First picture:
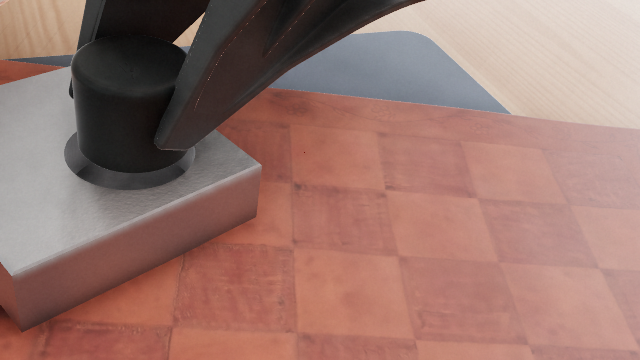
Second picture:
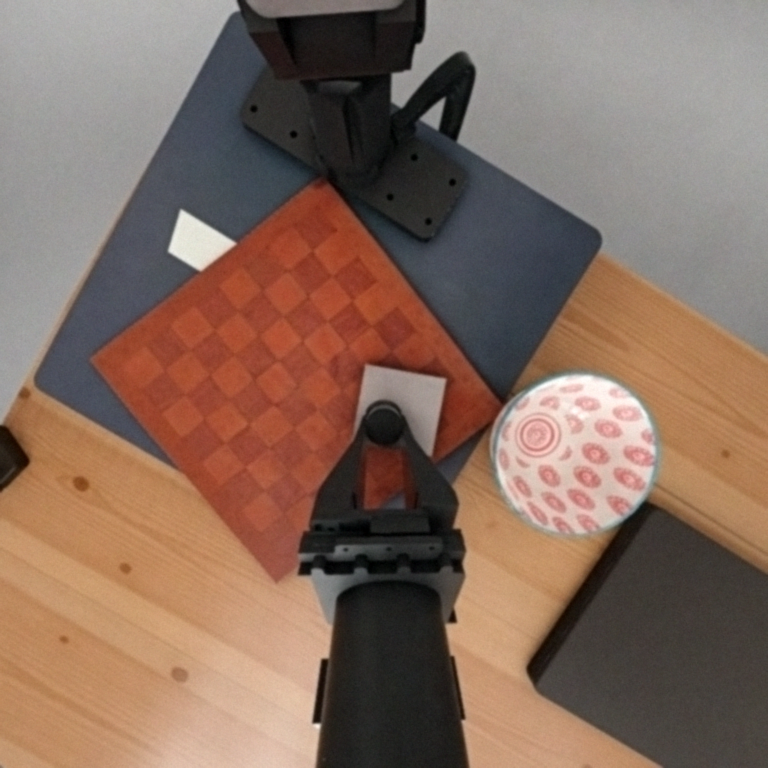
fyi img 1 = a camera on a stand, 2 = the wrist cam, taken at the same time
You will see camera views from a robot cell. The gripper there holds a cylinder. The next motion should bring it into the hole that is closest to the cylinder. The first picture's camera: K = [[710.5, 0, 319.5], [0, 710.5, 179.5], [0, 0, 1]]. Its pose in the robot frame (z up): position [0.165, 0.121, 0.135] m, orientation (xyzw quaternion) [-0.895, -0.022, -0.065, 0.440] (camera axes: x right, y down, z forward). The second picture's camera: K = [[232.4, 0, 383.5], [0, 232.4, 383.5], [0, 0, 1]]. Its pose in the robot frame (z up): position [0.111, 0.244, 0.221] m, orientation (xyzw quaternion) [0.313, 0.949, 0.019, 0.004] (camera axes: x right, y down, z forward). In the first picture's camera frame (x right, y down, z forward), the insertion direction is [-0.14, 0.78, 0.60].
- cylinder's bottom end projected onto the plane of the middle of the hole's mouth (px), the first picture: (135, 146)
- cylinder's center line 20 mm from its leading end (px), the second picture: (383, 426)
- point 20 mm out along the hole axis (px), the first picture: (129, 84)
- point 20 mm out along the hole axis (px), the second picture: (383, 423)
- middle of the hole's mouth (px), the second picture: (383, 418)
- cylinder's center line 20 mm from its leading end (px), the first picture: (133, 74)
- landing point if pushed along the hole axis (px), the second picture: (383, 421)
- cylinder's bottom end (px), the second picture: (383, 421)

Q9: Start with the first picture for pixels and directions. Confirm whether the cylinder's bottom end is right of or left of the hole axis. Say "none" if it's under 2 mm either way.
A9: none

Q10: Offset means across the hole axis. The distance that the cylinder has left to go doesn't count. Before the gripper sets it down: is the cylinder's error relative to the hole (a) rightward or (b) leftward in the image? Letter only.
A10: a

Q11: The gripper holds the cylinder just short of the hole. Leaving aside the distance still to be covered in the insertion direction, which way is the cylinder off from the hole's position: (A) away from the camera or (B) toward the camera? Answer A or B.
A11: A

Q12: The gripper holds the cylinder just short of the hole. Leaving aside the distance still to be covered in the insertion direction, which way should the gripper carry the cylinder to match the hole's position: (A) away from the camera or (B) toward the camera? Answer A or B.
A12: B
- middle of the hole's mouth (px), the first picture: (131, 150)
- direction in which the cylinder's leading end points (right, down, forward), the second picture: [0.00, -0.04, 1.00]
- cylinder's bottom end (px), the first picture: (135, 140)
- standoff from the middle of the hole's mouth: 2.0 mm
